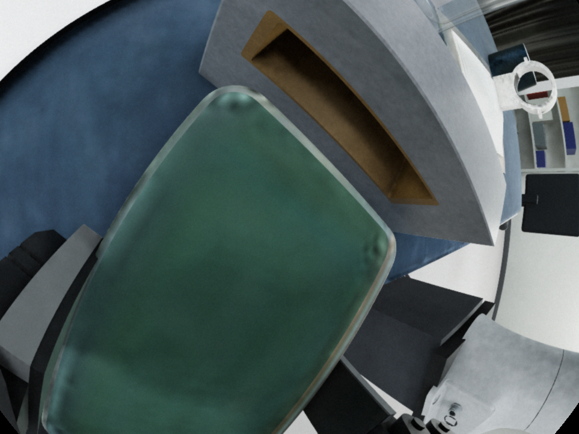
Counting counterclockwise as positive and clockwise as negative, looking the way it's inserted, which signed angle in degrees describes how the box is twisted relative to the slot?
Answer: -5.1°
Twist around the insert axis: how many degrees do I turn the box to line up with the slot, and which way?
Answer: 5.1°, counterclockwise
